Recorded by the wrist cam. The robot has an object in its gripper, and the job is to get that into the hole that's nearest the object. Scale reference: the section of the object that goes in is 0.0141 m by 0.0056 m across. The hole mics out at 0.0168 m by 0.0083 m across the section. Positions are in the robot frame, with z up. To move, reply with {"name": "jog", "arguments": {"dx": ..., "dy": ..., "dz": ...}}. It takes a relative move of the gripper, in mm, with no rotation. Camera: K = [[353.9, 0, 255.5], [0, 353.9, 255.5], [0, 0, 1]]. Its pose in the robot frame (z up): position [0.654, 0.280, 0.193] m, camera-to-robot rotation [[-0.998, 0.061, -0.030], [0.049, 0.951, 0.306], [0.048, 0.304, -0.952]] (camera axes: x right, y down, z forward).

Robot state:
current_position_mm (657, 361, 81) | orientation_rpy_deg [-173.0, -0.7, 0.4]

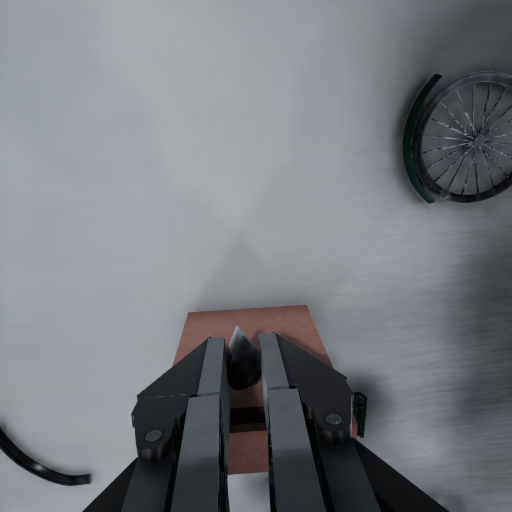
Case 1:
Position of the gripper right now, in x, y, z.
(657, 361, 81)

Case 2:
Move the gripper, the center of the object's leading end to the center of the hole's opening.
{"name": "jog", "arguments": {"dx": 0, "dy": 7, "dz": 9}}
